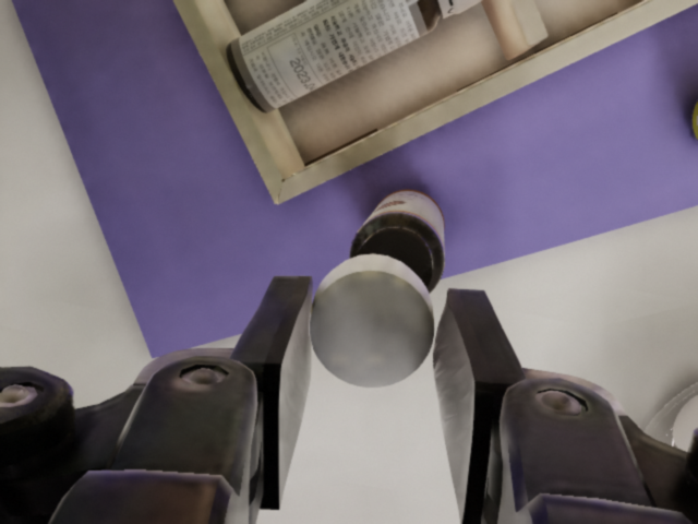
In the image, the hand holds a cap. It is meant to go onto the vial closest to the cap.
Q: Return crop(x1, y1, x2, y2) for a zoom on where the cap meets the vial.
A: crop(290, 210, 480, 400)
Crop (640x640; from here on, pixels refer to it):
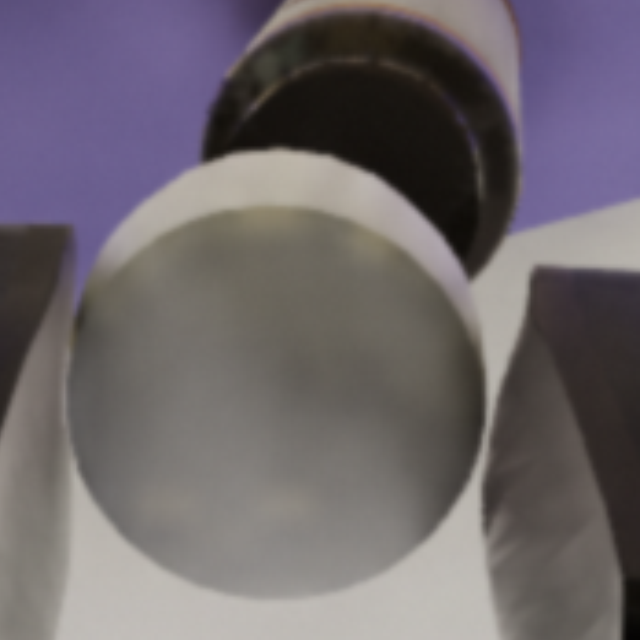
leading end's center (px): [278, 327]
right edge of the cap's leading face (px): [463, 329]
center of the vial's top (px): [348, 200]
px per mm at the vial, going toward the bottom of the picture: 14.0
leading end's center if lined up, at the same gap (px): [311, 315]
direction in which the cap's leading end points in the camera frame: [0.06, -0.23, 0.97]
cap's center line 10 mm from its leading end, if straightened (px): [257, 382]

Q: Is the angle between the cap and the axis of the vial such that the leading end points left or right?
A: left

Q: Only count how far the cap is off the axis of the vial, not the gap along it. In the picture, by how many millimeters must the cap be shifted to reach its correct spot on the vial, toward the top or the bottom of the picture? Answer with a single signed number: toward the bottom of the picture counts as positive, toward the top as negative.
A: -1 mm
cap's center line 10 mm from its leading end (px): [274, 385]

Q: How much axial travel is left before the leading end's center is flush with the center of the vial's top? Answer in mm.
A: Hard to tell when looking along the axis: probably 21 to 36 mm. A side view would help.
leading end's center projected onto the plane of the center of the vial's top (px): [321, 209]
